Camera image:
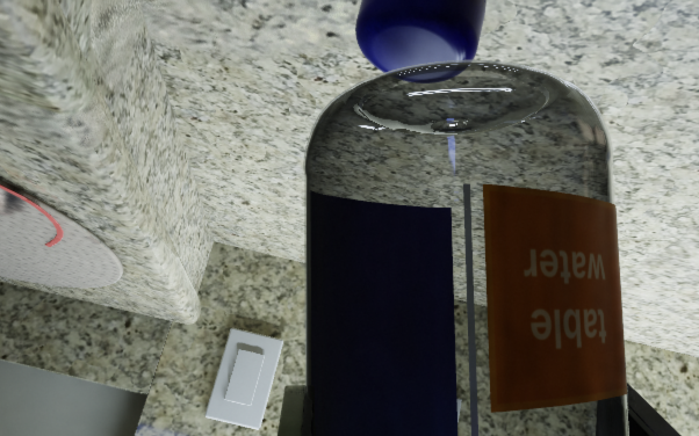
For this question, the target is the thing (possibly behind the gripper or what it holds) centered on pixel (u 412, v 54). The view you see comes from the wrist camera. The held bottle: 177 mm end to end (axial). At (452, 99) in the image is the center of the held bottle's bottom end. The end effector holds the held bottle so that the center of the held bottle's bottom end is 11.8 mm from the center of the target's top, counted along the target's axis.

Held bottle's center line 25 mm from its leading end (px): (455, 204)
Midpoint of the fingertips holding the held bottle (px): (449, 412)
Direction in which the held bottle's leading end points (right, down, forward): [-0.01, -0.99, 0.12]
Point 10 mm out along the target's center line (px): (404, 88)
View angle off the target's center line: 53 deg
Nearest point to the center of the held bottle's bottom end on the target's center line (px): (403, 94)
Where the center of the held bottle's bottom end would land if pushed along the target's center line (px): (460, 58)
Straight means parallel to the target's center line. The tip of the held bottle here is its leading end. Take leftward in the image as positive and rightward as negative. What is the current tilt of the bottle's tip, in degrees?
13°
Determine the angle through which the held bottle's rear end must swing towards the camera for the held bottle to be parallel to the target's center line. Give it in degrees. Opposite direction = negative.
15
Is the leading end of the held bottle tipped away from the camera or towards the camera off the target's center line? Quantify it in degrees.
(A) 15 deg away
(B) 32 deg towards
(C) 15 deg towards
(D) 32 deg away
C
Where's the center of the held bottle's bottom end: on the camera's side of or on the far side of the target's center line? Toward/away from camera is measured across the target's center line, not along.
Camera's side
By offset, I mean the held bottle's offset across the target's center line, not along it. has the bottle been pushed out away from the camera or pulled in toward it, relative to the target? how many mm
pulled in toward the camera, 2.0 mm
